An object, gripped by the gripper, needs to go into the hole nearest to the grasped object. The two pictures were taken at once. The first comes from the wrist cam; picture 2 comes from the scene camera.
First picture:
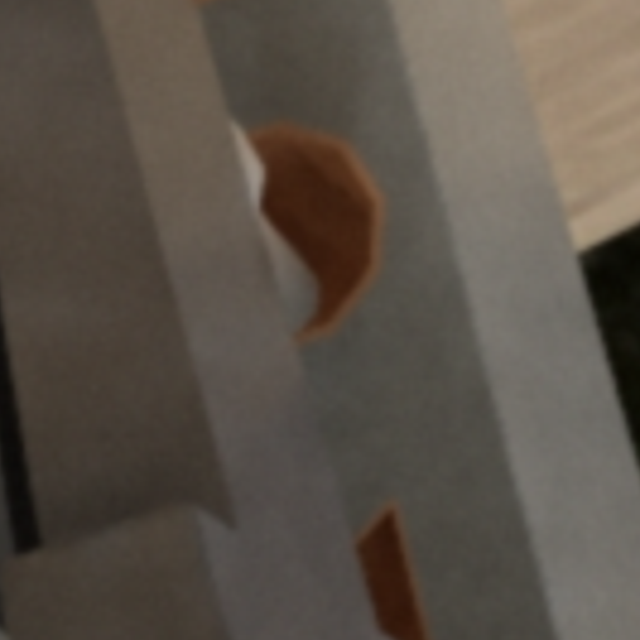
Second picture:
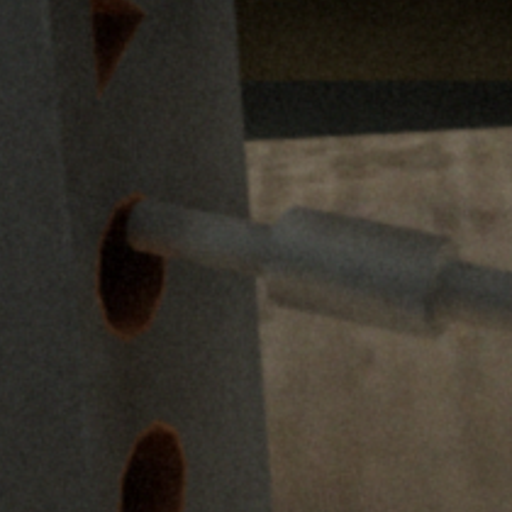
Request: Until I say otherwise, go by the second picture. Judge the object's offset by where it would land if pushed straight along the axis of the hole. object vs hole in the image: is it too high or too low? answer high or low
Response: high
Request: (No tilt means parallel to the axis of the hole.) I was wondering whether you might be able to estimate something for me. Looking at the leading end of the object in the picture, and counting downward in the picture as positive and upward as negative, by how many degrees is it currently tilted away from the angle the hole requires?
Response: -7°
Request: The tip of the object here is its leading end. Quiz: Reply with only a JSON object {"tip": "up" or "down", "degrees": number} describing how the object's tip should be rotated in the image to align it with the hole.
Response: {"tip": "down", "degrees": 7}
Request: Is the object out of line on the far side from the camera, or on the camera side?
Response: On the camera side, 1.4 mm.
